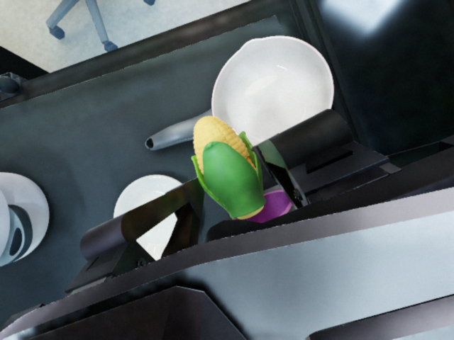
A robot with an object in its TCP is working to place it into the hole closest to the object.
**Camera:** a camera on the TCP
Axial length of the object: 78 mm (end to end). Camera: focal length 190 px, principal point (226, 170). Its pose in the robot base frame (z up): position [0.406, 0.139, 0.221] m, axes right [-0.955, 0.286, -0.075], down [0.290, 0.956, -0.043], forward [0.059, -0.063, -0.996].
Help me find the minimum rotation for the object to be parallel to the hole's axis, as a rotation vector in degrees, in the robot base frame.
[-4, -1, 0]
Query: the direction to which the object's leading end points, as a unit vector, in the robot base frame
[-0.16, 0.97, -0.18]
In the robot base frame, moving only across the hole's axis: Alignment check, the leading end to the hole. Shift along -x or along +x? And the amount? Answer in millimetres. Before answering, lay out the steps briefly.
Move right ≈ 9.7 mm, along [-0.99, -0.17, 0.00]
Move farther from the camera ≈ 3.1 mm, along [0.04, -0.24, -0.97]
x: 9.7 × -0.99 + 3.1 × 0.04 = -9.5 mm
So: -x, 9.5 mm
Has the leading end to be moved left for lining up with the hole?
no
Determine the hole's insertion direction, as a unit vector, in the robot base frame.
[-0.16, 0.96, -0.25]
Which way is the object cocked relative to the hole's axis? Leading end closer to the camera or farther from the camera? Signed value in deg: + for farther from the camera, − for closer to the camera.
-4
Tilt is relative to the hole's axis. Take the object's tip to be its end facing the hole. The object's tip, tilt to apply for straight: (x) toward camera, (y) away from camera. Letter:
y
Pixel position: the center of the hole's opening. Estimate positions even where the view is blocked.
(262, 207)
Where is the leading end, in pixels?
(250, 211)
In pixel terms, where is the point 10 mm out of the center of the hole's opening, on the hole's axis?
(257, 196)
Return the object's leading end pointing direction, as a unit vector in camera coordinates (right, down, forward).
[0.45, 0.89, 0.11]
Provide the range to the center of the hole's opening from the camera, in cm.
15.3 cm
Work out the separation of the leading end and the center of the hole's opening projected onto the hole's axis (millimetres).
3.0 mm
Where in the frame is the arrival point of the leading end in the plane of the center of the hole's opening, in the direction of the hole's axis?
(252, 214)
